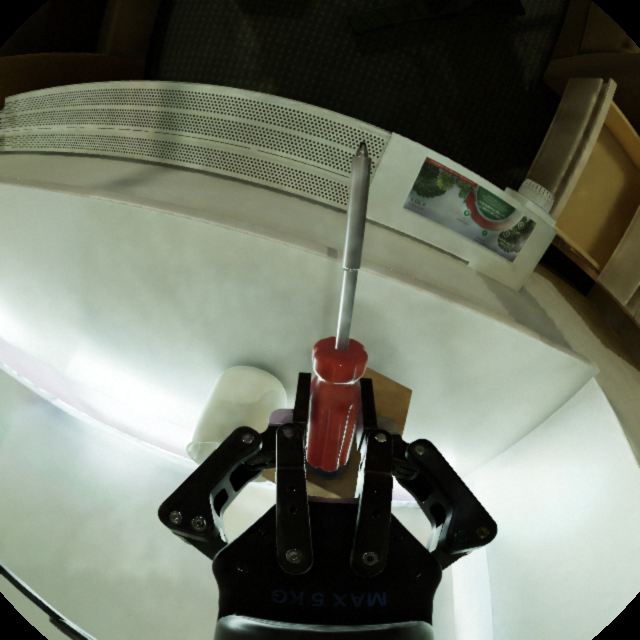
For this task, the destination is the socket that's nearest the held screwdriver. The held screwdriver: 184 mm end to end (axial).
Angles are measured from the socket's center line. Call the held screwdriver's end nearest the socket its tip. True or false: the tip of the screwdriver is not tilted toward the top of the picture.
True
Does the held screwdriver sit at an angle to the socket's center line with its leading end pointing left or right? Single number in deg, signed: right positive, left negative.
12.5
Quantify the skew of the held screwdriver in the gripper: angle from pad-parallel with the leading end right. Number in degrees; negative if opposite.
-0.6
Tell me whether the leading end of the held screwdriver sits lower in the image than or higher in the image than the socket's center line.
lower
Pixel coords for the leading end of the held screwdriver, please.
[326, 456]
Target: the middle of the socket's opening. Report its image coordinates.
[325, 456]
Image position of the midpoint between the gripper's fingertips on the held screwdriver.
[335, 386]
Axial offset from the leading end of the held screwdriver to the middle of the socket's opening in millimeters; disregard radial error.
4.0 mm
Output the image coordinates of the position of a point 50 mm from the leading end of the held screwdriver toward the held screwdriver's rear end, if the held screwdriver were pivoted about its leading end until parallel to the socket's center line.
[355, 421]
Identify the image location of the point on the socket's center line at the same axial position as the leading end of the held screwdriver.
[327, 453]
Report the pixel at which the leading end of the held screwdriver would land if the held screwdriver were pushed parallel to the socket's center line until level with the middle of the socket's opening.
[324, 458]
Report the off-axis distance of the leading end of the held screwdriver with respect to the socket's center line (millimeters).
2.0 mm
